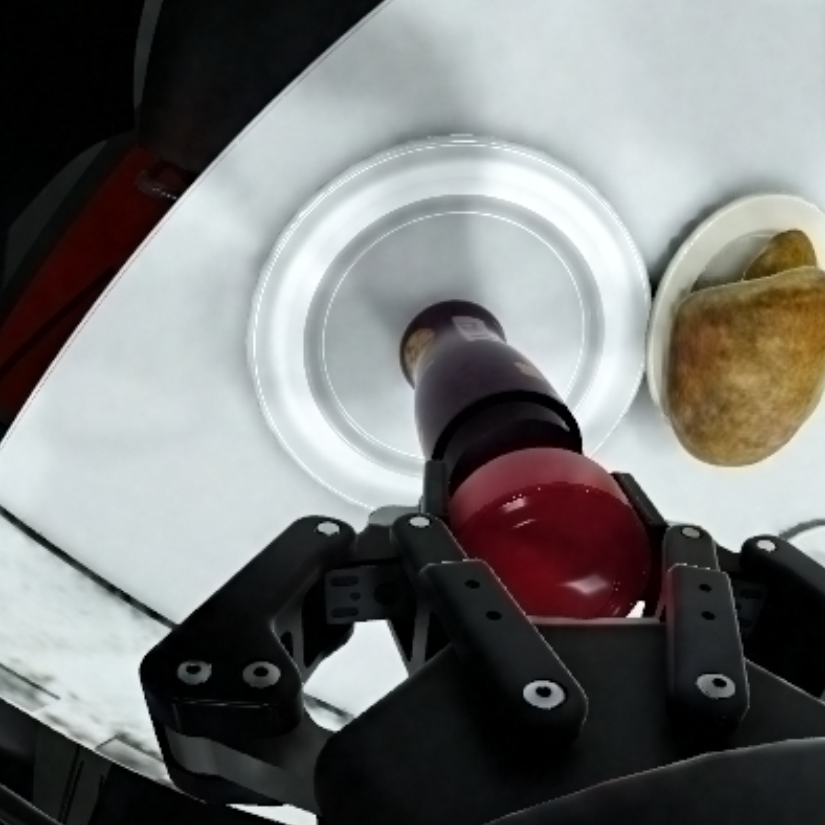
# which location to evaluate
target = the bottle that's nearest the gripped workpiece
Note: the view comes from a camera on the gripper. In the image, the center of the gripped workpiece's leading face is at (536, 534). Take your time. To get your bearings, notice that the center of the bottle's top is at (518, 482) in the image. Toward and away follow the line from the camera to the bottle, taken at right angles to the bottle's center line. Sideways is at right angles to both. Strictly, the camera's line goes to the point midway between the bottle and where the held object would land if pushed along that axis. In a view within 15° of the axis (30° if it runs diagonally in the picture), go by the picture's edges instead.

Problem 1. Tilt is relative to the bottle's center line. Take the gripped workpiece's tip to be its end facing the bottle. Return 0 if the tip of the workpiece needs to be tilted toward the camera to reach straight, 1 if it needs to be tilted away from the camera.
0
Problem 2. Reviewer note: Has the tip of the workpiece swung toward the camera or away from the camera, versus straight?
The tip has swung 12° away from the camera.
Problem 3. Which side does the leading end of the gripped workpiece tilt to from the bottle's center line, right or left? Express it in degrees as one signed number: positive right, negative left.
+5
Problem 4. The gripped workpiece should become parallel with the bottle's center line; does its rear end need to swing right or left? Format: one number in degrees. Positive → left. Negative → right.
-5
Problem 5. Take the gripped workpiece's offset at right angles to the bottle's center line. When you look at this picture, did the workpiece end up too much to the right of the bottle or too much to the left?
left
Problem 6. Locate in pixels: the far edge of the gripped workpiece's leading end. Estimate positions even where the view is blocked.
(566, 600)
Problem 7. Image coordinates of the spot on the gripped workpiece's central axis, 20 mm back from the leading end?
(547, 577)
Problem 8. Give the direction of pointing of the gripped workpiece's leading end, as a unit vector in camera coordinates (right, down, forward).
[0.02, -0.27, 0.96]
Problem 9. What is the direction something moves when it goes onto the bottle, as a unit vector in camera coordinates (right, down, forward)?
[-0.16, -0.41, 0.90]
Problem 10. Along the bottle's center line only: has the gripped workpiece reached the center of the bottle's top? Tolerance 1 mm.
No
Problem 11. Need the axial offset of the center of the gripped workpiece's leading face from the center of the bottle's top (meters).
0.0237 m
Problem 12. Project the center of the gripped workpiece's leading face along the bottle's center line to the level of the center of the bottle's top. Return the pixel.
(512, 484)
